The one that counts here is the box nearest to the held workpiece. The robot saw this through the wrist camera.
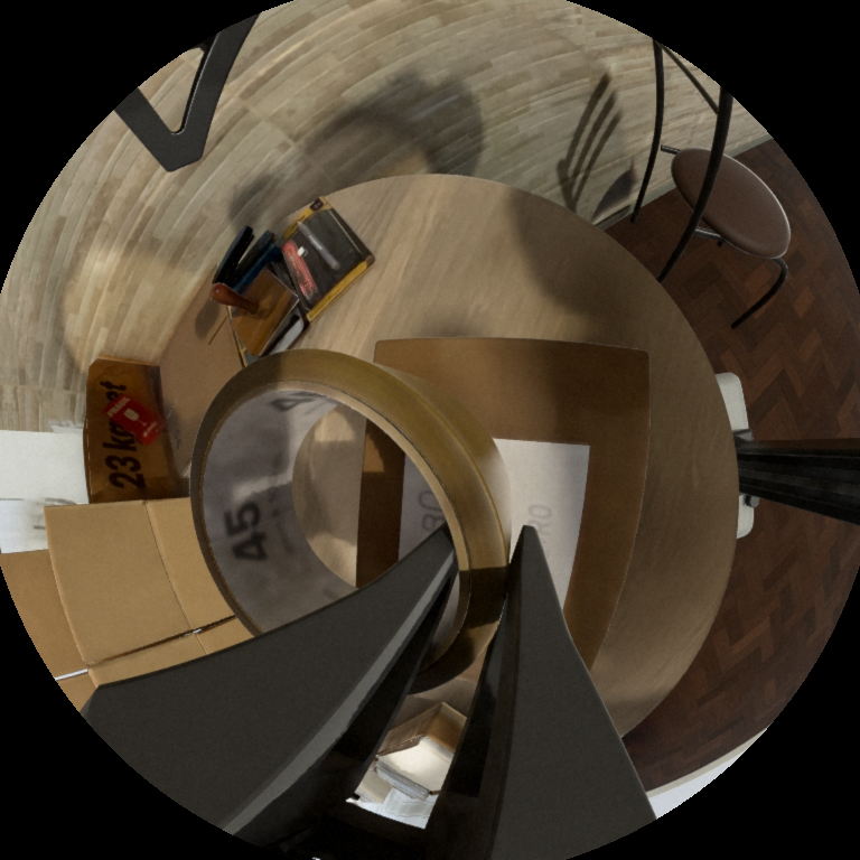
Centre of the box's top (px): (484, 540)
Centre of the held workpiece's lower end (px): (375, 505)
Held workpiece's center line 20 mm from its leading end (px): (346, 524)
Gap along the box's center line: 15.5 mm
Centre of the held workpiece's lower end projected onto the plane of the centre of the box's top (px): (395, 499)
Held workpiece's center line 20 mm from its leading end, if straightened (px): (341, 517)
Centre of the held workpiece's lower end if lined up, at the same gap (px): (475, 555)

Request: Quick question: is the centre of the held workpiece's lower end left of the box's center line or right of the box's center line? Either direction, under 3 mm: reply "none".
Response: Left

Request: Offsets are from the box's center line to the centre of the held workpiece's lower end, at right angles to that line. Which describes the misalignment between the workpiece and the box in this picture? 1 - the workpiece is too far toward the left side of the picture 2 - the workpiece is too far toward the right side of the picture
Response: 1

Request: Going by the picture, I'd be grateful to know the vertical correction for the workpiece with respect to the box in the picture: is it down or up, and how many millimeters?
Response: Down, 13.5 mm

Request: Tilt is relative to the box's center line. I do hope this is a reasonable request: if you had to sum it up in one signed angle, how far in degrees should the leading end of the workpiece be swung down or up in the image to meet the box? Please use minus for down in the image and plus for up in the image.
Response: -6°
